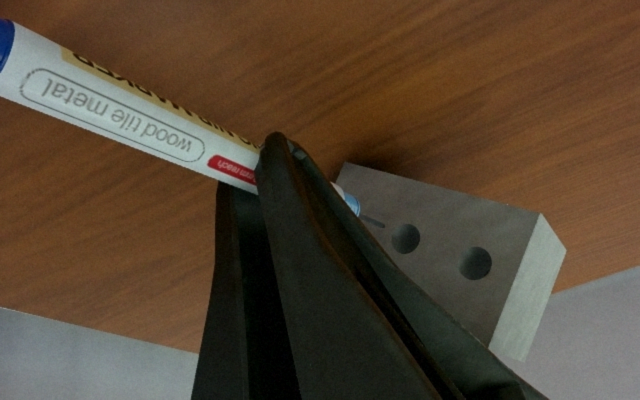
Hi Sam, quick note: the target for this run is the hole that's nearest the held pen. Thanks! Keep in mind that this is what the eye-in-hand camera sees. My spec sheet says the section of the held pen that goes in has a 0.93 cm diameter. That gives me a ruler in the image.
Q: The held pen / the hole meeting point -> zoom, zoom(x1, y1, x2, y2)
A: zoom(350, 190, 450, 290)
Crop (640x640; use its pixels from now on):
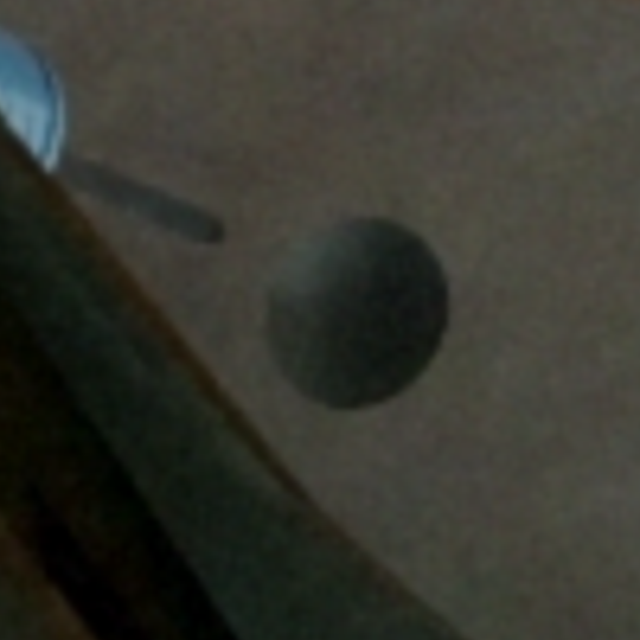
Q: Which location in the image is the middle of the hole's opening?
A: (355, 312)
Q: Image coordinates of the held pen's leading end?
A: (218, 234)
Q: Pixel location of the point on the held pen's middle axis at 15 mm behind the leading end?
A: (73, 170)
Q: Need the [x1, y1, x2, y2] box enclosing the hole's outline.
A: [266, 217, 449, 409]
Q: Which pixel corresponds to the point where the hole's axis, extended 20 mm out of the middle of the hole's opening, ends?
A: (194, 208)
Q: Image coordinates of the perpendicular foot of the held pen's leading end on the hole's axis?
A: (228, 230)
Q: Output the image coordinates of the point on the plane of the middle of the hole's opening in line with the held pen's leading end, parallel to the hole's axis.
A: (346, 316)
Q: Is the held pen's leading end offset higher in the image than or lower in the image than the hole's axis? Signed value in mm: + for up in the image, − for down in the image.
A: 0
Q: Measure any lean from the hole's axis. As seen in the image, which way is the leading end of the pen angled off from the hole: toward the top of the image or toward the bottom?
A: top
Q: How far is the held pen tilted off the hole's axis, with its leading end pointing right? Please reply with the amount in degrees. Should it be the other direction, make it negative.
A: 2
